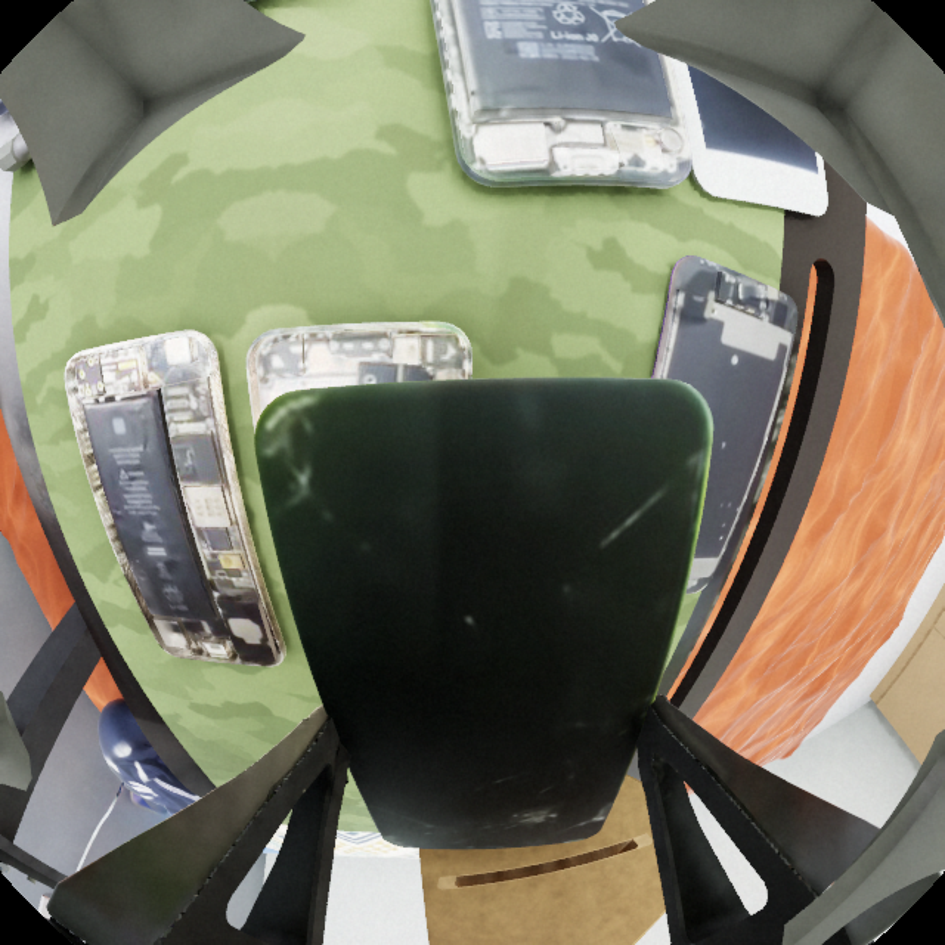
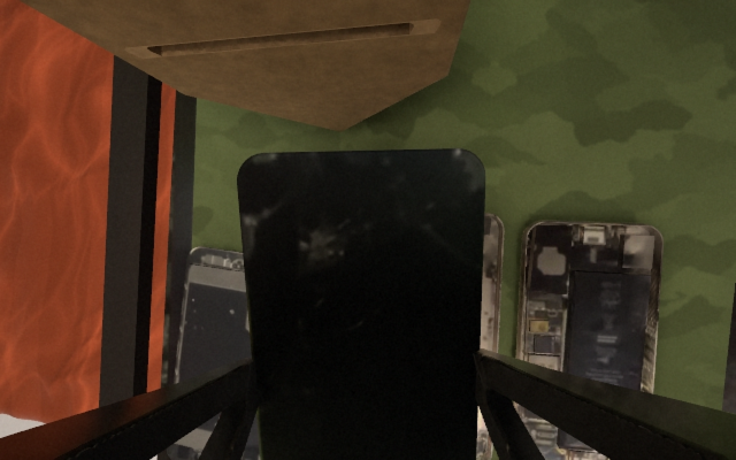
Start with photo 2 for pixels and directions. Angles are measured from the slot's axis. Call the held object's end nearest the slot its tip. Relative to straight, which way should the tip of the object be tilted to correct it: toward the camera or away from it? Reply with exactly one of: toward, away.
away

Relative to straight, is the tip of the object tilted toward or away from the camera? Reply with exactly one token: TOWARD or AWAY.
TOWARD

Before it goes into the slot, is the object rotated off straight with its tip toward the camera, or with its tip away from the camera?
It's rotated with its tip toward the camera.

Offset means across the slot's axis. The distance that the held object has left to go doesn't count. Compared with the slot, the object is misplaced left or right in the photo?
Right
